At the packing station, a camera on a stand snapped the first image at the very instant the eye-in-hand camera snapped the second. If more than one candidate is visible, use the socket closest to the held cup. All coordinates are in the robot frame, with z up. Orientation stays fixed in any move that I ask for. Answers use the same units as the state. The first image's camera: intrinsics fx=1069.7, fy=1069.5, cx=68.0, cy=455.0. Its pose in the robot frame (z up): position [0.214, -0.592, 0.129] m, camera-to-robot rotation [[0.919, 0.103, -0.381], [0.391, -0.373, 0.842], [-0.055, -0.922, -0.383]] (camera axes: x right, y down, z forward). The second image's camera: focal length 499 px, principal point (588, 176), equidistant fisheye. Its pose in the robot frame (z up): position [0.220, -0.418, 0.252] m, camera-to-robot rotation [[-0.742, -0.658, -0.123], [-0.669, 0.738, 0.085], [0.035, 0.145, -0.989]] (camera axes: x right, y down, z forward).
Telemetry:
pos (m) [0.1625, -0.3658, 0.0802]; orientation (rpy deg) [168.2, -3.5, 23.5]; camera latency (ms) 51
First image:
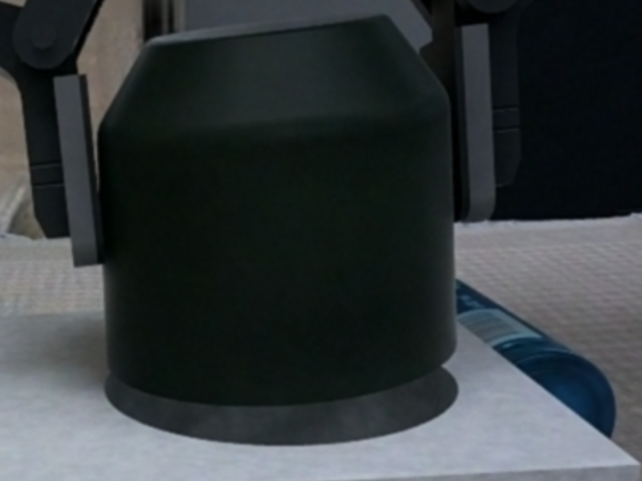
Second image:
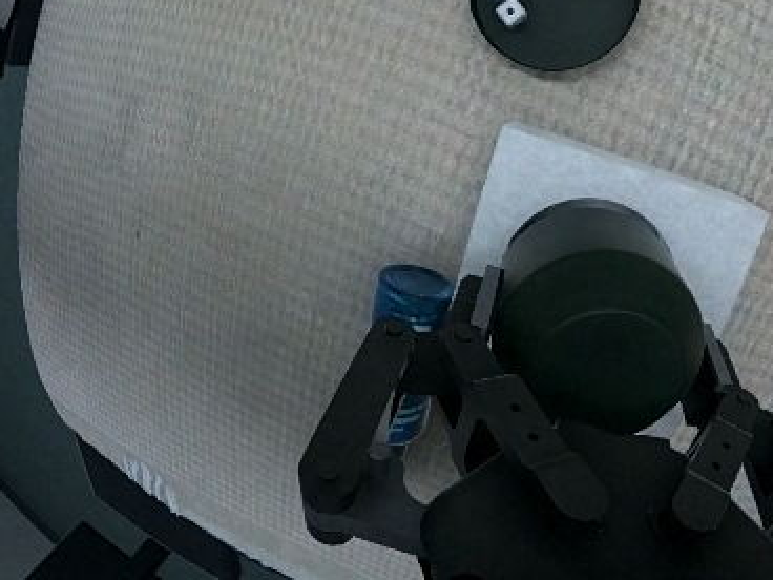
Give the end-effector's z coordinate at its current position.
0.0802
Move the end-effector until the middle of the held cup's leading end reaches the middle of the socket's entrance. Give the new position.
[0.1630, -0.3672, 0.0721]
